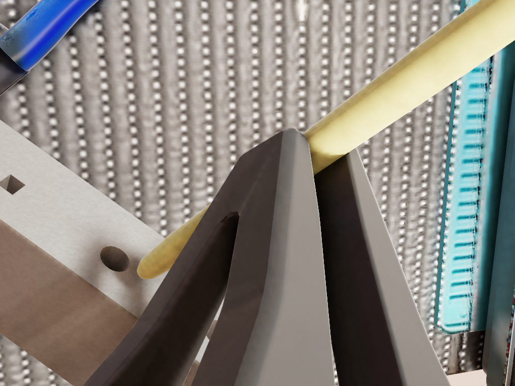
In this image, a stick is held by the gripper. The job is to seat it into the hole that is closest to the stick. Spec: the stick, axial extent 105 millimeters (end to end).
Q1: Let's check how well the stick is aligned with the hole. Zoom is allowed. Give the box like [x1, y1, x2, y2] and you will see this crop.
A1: [40, 170, 240, 370]
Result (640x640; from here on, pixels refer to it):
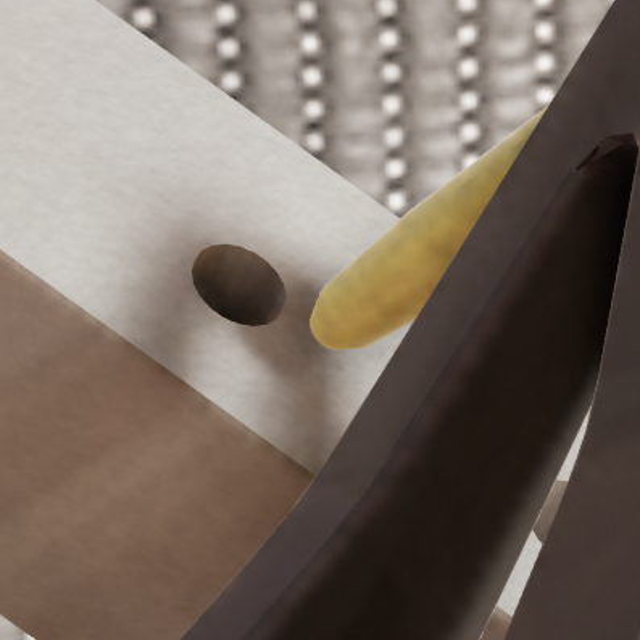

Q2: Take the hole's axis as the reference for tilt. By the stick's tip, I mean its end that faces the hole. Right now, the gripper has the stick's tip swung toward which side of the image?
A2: Left

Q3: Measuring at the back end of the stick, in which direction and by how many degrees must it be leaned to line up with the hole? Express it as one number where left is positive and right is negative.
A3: +13°

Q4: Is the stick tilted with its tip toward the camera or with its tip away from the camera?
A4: It's tilted 7° with its tip away from the camera.

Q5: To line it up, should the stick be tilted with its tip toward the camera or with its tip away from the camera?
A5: Tilt it 7° with its tip toward the camera.

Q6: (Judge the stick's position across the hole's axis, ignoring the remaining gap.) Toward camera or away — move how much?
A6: 5 mm away from the camera.

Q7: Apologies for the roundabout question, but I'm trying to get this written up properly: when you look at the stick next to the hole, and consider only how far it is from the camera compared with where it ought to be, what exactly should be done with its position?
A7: Move it farther from the camera
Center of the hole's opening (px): (239, 284)
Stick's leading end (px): (328, 329)
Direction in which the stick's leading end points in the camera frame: [-0.59, 0.42, 0.69]
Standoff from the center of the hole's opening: 6 mm
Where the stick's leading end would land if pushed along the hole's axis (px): (301, 375)
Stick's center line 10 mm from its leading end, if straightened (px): (375, 249)
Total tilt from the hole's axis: 14°
